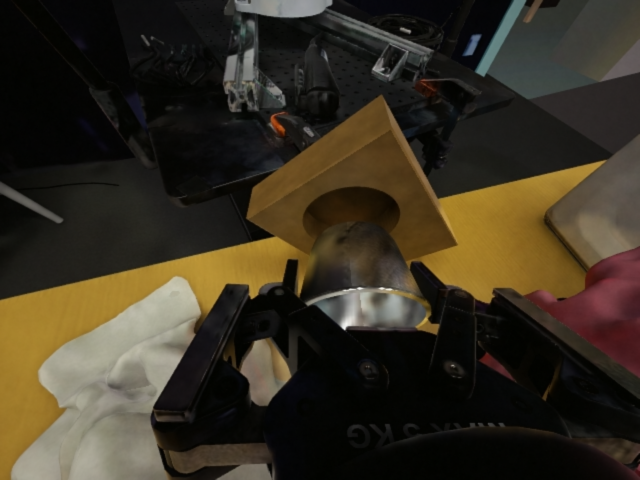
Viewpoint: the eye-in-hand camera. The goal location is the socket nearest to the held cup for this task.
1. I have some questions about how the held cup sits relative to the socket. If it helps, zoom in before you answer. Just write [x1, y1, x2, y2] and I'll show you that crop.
[220, 150, 480, 410]
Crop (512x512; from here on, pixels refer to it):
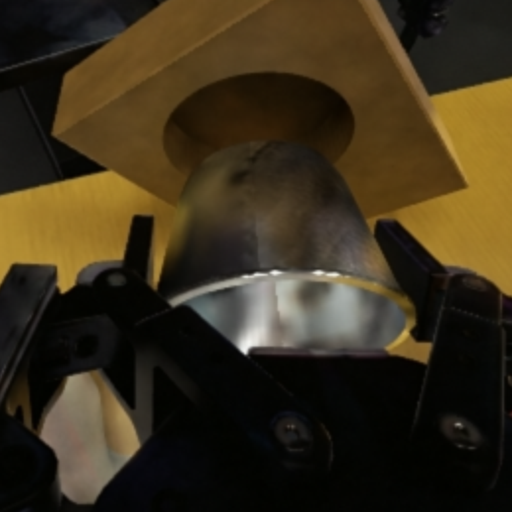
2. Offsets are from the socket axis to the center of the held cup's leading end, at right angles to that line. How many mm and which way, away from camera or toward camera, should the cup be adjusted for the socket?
16 mm toward the camera.
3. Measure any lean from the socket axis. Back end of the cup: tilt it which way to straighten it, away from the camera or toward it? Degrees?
Away from the camera, 5°
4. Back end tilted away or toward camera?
toward
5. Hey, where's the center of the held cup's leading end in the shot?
[260, 189]
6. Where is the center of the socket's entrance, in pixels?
[256, 142]
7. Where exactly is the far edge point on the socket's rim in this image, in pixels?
[261, 191]
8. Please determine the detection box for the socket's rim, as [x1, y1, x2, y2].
[162, 72, 354, 191]
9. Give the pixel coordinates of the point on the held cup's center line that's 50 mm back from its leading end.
[273, 317]
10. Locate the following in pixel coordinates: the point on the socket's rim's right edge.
[354, 131]
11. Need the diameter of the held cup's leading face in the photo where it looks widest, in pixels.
152 px
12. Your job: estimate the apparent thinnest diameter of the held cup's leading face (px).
92 px
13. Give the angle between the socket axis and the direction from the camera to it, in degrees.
52°
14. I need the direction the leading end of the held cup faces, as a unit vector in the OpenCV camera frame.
[0.00, -0.78, 0.63]
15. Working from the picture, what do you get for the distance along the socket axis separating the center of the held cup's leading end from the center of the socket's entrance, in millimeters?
10 mm
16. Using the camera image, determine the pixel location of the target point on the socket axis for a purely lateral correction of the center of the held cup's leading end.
[259, 164]
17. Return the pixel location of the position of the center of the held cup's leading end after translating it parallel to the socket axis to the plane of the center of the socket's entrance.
[258, 167]
